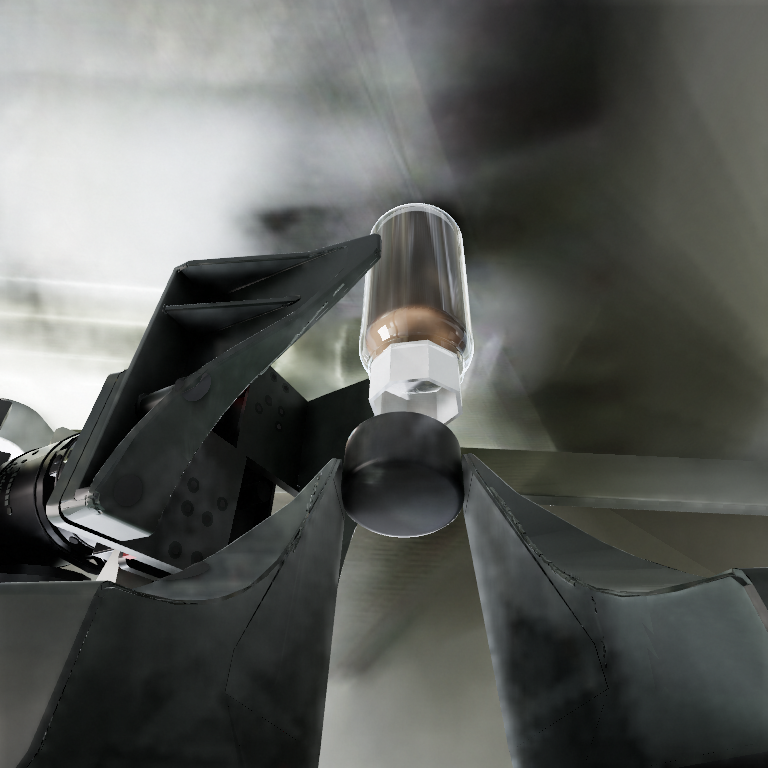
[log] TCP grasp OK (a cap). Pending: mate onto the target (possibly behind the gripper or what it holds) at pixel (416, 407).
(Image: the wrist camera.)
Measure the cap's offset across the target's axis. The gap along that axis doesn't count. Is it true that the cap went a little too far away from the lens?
Yes
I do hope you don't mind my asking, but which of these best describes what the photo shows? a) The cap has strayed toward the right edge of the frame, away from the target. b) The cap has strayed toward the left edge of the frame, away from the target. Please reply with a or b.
b
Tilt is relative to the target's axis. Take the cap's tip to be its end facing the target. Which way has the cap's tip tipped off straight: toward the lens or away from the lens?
Away from the lens, by 14.4°.
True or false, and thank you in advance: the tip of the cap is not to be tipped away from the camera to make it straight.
True
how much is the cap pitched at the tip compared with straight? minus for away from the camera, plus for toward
-14.4°
